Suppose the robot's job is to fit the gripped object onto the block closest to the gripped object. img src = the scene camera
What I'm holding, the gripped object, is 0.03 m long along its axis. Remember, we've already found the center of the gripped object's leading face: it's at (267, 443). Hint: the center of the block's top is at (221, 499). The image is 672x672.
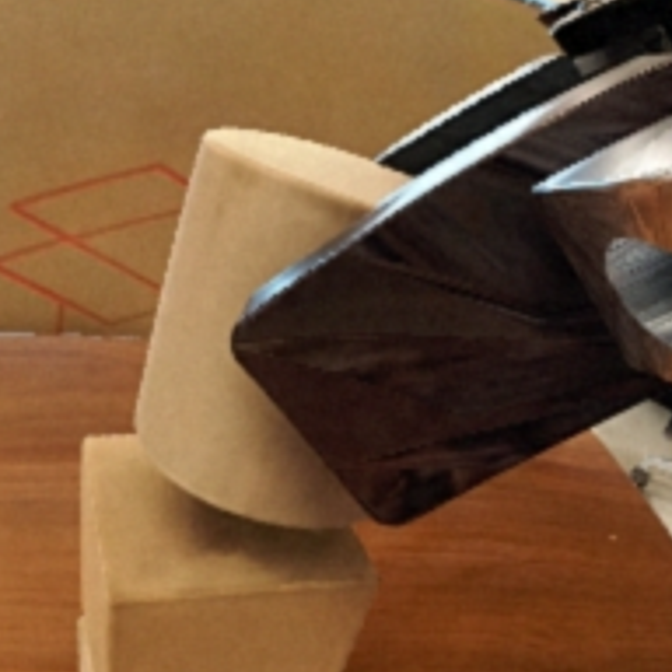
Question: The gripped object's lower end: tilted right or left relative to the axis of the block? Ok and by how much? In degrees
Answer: 5.6° left

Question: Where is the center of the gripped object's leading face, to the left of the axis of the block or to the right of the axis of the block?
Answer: right

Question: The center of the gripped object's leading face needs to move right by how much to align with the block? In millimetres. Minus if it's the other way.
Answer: -3.8

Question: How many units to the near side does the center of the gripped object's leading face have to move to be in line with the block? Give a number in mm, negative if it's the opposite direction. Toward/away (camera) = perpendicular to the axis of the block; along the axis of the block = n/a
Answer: 0.8

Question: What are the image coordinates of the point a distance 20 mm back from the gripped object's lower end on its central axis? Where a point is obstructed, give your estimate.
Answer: (329, 274)

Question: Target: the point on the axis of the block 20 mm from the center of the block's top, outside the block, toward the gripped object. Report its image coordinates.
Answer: (251, 338)

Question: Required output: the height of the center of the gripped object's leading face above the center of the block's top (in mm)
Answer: 7.9

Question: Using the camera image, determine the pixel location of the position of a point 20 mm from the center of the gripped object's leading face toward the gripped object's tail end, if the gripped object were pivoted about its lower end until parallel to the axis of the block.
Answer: (308, 269)

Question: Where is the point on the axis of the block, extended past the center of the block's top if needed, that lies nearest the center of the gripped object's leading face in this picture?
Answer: (231, 440)

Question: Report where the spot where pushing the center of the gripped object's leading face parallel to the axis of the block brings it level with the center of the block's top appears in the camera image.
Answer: (254, 501)
